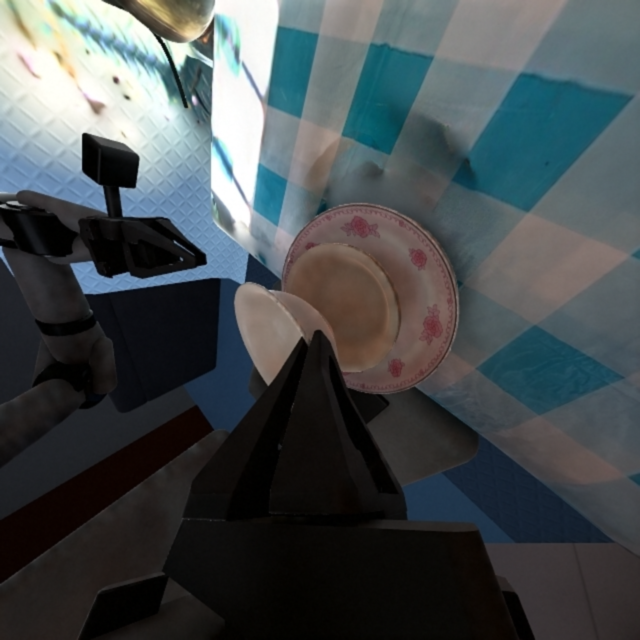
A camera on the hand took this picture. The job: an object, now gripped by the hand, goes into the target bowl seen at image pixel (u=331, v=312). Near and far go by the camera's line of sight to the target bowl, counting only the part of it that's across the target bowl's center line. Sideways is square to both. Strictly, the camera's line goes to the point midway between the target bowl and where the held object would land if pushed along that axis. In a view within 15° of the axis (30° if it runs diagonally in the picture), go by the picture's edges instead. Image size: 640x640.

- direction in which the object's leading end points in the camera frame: [0.71, -0.40, 0.58]

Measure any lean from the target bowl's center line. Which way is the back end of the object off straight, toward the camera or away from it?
Away from the camera, by 11°.

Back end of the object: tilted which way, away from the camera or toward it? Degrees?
Away from the camera, 11°

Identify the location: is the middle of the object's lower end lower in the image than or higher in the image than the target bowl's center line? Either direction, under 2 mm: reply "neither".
lower
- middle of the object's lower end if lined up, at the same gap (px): (322, 317)
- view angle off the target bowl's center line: 39°
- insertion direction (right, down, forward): [0.61, -0.32, 0.73]
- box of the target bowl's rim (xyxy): [288, 248, 393, 367]
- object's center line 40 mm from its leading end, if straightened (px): (280, 352)
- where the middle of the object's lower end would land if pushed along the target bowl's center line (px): (324, 326)
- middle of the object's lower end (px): (315, 332)

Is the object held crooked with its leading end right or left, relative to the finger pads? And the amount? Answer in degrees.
right, 34°
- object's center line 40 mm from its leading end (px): (277, 355)
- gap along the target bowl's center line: 14.1 mm

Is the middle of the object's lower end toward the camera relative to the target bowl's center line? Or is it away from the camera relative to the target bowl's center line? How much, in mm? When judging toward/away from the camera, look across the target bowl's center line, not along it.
away, 15.6 mm

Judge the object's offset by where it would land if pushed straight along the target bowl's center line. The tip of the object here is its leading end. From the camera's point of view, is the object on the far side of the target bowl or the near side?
The far side
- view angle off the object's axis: 57°
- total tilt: 11°
